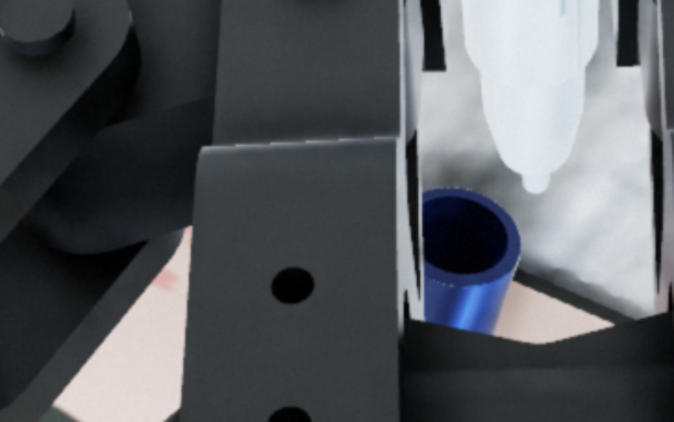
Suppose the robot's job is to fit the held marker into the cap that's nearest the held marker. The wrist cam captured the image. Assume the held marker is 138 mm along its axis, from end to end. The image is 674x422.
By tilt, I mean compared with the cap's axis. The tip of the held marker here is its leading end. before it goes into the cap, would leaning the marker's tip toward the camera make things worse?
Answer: no
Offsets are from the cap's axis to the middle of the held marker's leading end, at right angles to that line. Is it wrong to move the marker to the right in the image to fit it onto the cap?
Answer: Yes
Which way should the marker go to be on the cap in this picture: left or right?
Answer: left
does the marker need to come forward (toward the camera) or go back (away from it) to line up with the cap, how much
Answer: forward, 6 mm
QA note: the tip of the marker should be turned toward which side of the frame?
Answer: Left
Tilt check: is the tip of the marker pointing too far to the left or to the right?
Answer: right
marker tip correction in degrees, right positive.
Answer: -11
